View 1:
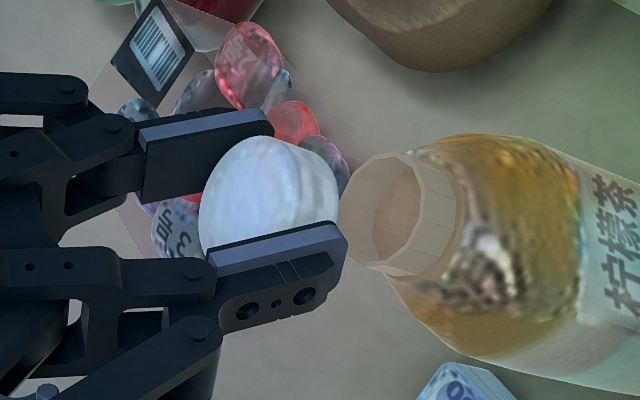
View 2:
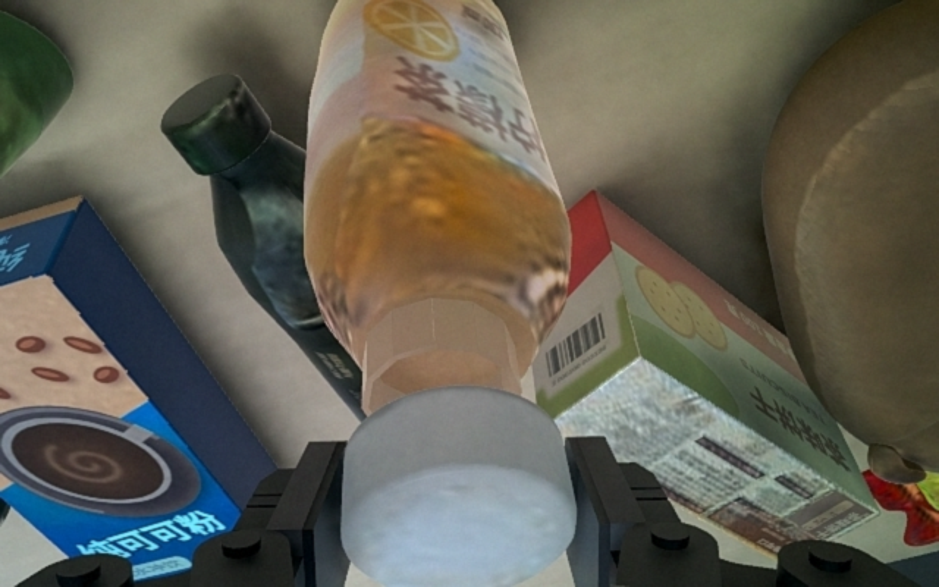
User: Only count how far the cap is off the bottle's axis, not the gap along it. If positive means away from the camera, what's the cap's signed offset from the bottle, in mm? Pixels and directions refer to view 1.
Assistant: +7.8 mm

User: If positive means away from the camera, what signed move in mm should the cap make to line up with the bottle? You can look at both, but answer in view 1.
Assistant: -7.8 mm

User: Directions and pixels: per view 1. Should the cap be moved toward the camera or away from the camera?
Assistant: toward the camera

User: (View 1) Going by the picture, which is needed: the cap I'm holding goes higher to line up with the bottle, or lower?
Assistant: higher
